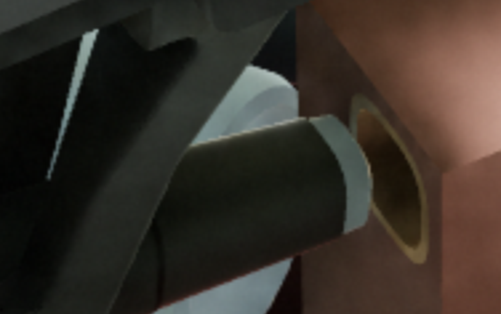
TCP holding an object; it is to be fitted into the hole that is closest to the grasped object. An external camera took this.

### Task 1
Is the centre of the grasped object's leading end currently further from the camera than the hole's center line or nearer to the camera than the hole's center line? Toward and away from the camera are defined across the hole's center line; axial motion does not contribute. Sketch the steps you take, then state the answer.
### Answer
Leading end at (349, 169), hole at (388, 178)
Gap along the axis ≈ 3.0 mm
Pushed straight in, it lands at (374, 159)
Its miss has a component of 5.9 px further from the camera
Scale that way ≈ 3.12 px/mm
Offset = 5.9 / 3.12 = 1.9 mm
=> further
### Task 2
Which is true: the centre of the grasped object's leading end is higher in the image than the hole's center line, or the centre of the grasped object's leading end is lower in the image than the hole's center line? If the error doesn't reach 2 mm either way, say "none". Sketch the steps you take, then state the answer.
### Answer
Leading end at (349, 169), hole at (388, 178)
Gap along the axis ≈ 3.0 mm
Pushed straight in, it lands at (374, 159)
Its miss has a component of 23.5 px toward the top of the picture
Scale that way ≈ 9.49 px/mm
Offset = 23.5 / 9.49 = 2.5 mm
=> higher
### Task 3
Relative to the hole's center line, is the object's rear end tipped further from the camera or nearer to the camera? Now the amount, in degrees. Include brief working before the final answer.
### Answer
If it were straight, the object would be seen about 71° from end-on
It's seen about 68° from end-on
Its rear end leans 71 - 68 = 3° nearer to the camera, so its leading end points further from the camera
=> 3° nearer
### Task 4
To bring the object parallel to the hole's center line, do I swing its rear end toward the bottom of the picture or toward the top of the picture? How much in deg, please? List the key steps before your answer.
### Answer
Leading end at (349, 169)
10 mm back along its center line: (264, 195)
If it were straight, that would be at (265, 202)
The difference has a component of 6.7 px toward the top of the picture
At about 9.53 px/mm, that's 6.7 / 9.53 = 0.7 mm
Its rear end leans asin(0.7 / 10) = 4° that way, so its leading end points toward the bottom of the picture
=> 4° down
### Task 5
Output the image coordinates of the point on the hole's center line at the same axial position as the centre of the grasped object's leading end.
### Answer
(363, 188)
